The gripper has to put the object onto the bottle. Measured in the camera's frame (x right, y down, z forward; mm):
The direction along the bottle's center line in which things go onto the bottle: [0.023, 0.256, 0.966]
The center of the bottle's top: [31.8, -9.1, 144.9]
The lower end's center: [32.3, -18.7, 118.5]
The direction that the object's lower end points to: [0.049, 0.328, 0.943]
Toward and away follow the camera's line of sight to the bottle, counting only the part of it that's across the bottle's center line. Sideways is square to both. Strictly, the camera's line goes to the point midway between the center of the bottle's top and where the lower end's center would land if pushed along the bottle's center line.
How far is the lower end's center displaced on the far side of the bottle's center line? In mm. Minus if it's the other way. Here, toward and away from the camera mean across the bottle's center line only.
2.7
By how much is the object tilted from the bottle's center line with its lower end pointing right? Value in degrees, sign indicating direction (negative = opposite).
3.5
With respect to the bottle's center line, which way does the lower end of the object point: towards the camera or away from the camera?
Towards
